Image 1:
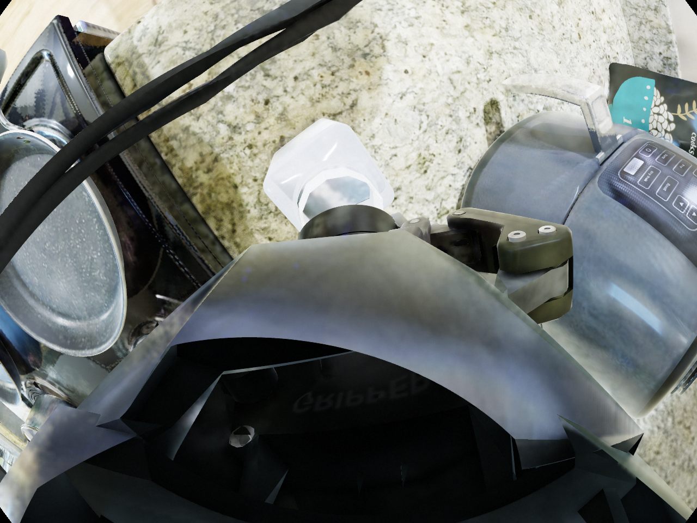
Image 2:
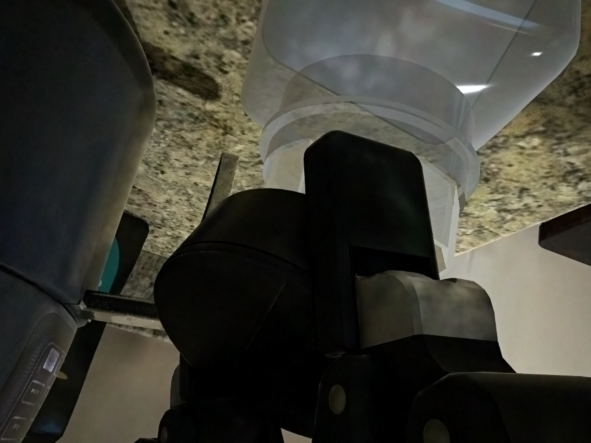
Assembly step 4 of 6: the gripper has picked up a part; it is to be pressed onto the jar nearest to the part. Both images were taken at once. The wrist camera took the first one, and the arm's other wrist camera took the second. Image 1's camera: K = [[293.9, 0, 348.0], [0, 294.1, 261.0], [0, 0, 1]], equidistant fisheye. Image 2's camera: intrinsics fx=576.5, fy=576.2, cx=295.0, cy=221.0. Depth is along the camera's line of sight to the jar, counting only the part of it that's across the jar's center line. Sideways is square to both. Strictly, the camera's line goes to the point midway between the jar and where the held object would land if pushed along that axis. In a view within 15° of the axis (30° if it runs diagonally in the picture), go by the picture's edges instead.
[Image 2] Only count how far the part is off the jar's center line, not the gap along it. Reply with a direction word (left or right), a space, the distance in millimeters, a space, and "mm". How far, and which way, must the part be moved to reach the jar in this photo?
right 6.9 mm
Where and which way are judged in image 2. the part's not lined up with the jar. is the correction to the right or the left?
to the right
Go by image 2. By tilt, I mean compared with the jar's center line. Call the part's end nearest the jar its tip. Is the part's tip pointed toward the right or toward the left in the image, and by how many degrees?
Toward the right, 16°
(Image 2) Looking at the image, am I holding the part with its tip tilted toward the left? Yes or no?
No
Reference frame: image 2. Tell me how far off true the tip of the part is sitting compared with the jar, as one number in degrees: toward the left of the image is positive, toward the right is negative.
-16°
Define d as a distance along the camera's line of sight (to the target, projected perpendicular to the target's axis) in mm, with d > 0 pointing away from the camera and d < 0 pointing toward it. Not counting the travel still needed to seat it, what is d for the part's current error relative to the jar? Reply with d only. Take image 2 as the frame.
-6.5
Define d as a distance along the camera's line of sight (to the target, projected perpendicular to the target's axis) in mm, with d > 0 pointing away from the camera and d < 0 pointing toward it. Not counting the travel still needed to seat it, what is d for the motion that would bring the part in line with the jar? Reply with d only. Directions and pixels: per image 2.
6.5
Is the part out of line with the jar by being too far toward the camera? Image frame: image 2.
Yes
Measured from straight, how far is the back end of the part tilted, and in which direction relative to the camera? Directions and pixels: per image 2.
20°, toward the camera
